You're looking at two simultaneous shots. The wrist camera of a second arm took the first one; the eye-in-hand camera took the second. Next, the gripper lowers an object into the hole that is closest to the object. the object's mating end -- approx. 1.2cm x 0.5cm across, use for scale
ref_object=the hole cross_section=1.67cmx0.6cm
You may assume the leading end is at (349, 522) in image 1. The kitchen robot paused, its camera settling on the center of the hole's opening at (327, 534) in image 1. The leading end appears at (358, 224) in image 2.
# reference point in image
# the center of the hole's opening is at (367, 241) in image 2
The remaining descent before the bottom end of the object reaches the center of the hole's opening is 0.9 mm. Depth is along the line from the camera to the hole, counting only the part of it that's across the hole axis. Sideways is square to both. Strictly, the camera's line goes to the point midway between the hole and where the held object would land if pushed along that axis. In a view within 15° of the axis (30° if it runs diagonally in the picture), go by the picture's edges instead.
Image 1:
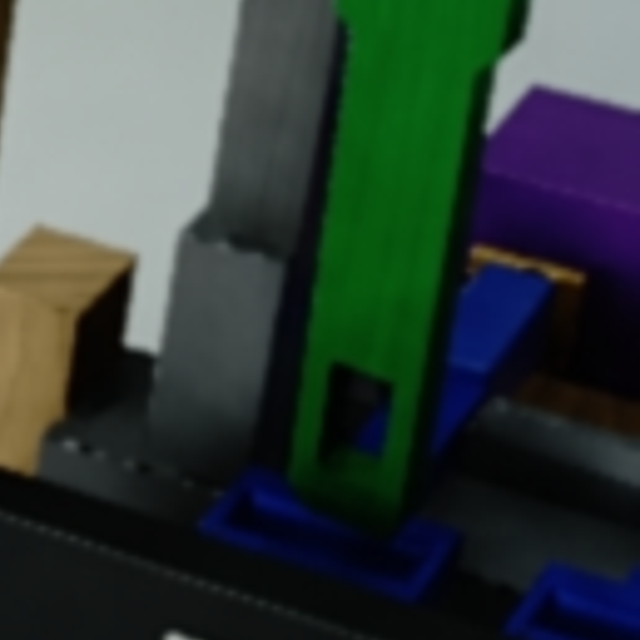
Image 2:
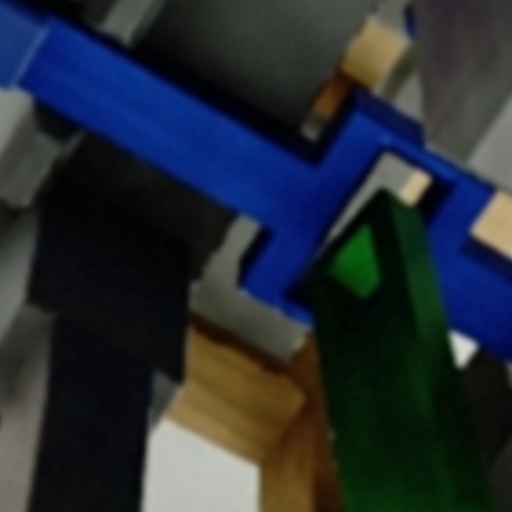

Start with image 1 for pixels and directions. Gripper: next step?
Swing the object's tail end 5° further from the camera, pivoting on its leading end. Roll it 7° anticlockwise, as seen from its tail end. Move the object 2 mm to the left and 1 mm nearer to the camera. Then guide it straight in.
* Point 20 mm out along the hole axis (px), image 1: (360, 361)
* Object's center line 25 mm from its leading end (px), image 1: (382, 316)
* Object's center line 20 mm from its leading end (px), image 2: (381, 334)
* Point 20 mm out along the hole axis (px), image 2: (372, 341)
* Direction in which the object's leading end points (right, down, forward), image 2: [-0.18, -0.65, 0.74]
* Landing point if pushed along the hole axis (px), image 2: (358, 219)
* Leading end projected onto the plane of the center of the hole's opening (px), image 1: (348, 530)
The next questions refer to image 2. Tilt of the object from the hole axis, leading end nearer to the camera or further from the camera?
Nearer
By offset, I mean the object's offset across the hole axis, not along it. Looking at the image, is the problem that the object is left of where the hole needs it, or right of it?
It's left of it.
